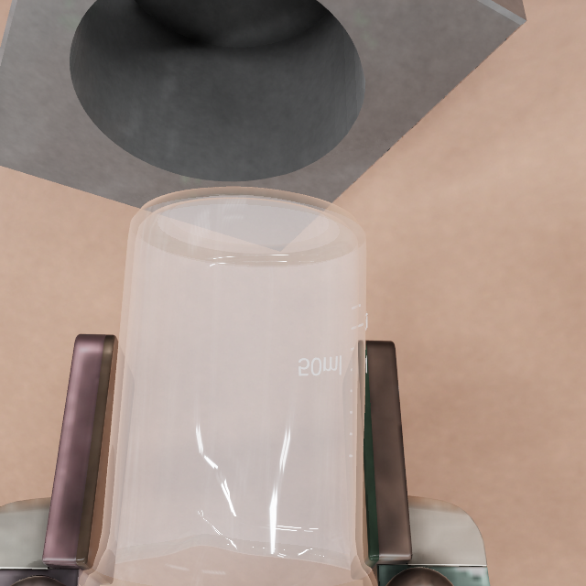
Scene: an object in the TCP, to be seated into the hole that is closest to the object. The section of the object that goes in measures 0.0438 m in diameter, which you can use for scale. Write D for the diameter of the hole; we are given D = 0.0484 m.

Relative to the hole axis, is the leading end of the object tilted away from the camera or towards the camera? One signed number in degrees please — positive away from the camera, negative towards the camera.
-17
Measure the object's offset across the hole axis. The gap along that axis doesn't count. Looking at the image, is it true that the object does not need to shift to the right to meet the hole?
Yes
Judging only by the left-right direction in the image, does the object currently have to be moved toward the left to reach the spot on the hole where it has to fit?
Yes
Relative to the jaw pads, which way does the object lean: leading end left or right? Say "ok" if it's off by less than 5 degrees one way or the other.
ok
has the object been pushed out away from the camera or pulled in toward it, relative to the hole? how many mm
pushed out away from the camera, 20 mm
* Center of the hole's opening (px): (219, 92)
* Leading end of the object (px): (250, 220)
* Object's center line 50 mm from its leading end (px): (235, 498)
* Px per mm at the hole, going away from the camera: 4.3
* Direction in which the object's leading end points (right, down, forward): [0.04, -0.98, 0.20]
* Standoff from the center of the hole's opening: 11 mm
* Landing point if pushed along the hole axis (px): (252, 172)
